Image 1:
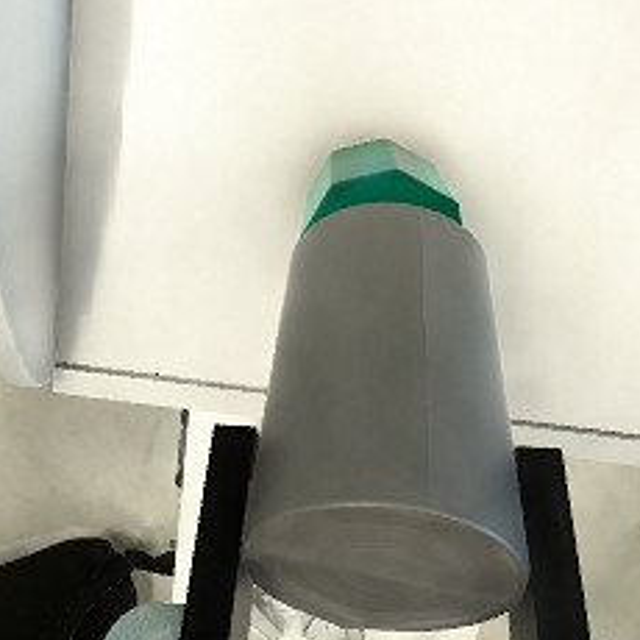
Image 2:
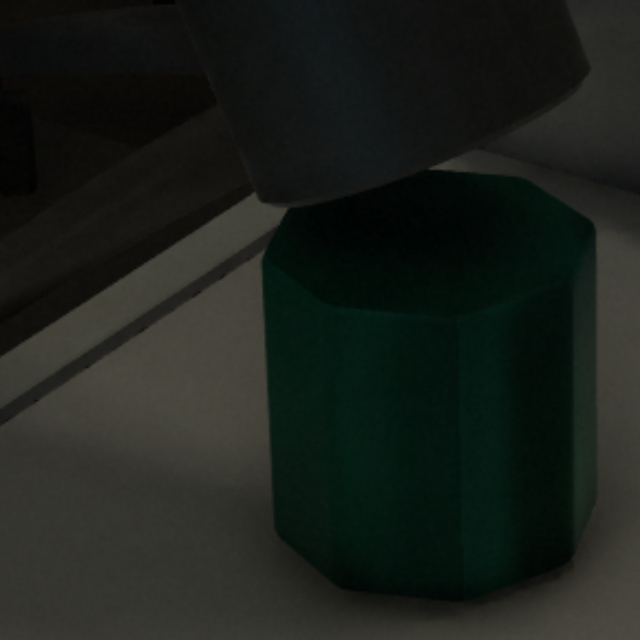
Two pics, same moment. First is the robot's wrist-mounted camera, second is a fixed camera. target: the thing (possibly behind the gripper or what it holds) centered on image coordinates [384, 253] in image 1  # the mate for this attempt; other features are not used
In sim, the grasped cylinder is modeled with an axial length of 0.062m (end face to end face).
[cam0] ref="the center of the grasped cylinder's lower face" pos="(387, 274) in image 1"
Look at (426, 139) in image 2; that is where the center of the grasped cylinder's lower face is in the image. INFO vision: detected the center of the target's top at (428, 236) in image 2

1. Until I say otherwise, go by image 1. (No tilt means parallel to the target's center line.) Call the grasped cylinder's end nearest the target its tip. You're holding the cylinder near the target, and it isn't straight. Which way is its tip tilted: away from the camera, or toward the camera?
toward
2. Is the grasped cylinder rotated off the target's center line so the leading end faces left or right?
right
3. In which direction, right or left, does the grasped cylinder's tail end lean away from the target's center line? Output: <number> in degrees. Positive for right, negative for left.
-9
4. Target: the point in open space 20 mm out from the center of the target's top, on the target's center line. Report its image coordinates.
(391, 286)
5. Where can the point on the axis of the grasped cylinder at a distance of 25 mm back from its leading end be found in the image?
(385, 370)
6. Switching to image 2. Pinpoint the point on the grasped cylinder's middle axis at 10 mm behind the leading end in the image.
(396, 62)
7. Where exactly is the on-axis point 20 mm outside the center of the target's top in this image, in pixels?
(424, 87)
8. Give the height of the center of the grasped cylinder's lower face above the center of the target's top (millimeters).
13.0
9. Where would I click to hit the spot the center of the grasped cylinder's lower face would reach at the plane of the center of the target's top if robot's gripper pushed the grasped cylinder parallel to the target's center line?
(429, 235)
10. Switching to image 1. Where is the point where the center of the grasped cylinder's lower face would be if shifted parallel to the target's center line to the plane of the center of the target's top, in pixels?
(383, 253)
